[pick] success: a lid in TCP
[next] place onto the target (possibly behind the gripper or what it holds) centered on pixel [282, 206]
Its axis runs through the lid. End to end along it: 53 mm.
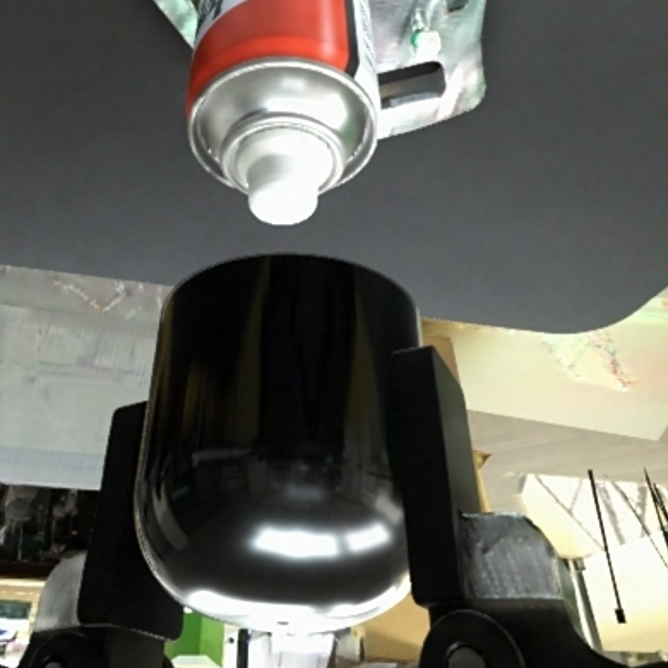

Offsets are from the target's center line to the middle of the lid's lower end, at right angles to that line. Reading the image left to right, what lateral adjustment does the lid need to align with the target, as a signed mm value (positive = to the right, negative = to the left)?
-1.8 mm
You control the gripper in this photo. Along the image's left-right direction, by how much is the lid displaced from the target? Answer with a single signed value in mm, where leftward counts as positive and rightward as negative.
-1.8 mm
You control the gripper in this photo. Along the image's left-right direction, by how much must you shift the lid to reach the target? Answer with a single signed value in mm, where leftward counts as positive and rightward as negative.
+1.8 mm
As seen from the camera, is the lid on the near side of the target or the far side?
near
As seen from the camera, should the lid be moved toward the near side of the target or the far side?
far
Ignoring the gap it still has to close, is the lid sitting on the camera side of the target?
Yes
